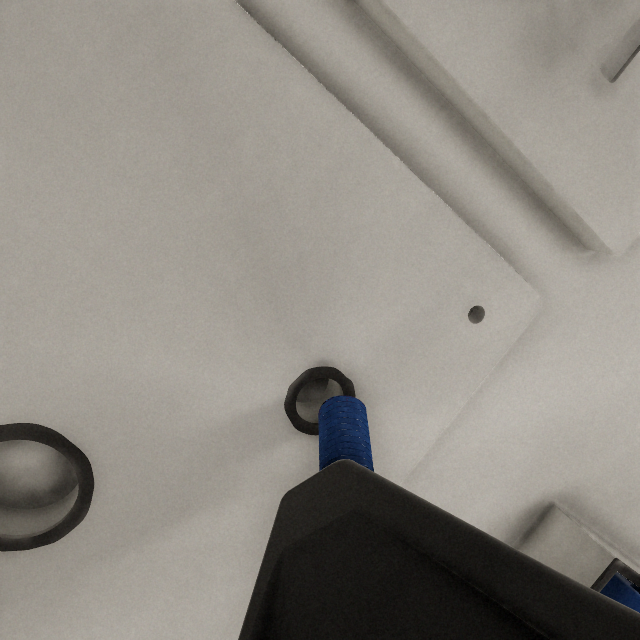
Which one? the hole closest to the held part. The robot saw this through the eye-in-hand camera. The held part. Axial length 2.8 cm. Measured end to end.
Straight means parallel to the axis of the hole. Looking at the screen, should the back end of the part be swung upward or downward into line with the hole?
upward

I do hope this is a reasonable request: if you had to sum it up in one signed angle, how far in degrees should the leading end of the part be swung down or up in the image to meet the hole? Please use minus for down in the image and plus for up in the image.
-16°

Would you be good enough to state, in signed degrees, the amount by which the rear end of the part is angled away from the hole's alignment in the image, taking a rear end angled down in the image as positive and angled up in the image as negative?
+16°

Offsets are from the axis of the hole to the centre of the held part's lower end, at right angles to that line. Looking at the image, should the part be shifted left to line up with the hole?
Yes

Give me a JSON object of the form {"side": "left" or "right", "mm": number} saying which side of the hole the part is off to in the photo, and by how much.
{"side": "right", "mm": 3}

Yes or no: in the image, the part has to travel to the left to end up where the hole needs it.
Yes

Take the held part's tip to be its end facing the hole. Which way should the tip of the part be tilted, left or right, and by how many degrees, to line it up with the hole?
Left, 14 degrees

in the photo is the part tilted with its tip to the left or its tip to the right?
right

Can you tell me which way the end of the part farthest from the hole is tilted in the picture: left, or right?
Left
